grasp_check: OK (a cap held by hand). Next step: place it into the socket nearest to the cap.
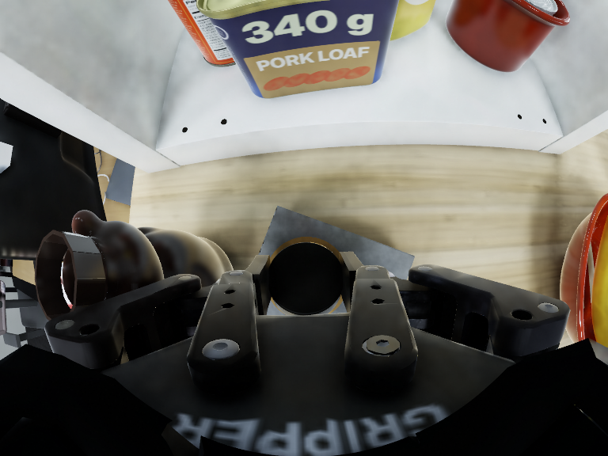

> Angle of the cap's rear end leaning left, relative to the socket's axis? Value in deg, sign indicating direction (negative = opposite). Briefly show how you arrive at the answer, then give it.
Leading end at (306, 285)
10 mm back along its center line: (305, 280)
If it were straight, that would be at (304, 287)
The difference has a component of 1.4 px right
At about 1.95 px/mm, that's 1.4 / 1.95 = 0.7 mm
Its rear end leans asin(0.7 / 10) = 4° that way, so its leading end points left
Final answer: -4
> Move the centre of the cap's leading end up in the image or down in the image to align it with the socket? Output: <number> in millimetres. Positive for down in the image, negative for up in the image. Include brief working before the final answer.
Leading end at (306, 285), socket at (306, 279)
Gap along the axis ≈ 10.5 mm
Pushed straight in, it lands at (307, 284)
Its miss has a component of 4.9 px down in the image
Scale that way ≈ 1.69 px/mm
Offset = 4.9 / 1.69 = 2.9 mm
Final answer: -2.9
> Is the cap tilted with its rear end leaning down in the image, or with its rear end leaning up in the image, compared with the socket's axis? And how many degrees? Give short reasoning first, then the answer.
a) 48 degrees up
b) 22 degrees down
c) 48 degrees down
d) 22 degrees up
Leading end at (306, 285)
10 mm back along its center line: (305, 280)
If it were straight, that would be at (304, 287)
The difference has a component of 7.1 px up in the image
At about 1.94 px/mm, that's 7.1 / 1.94 = 3.7 mm
Its rear end leans asin(3.7 / 10) = 22° that way, so its leading end points down in the image
Final answer: d
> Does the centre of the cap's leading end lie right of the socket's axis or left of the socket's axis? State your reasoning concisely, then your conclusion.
Leading end at (306, 285), socket at (306, 279)
Gap along the axis ≈ 10.5 mm
Pushed straight in, it lands at (307, 284)
Its miss has a component of 1.5 px right
Scale that way ≈ 1.7 px/mm
Offset = 1.5 / 1.7 = 0.9 mm
Final answer: right
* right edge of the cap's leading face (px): (341, 286)
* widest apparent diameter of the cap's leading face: 71 px
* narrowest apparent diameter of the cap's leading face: 67 px
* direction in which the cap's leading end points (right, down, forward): [0.03, 0.48, 0.88]
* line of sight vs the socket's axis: 7 degrees
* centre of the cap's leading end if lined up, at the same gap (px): (304, 280)
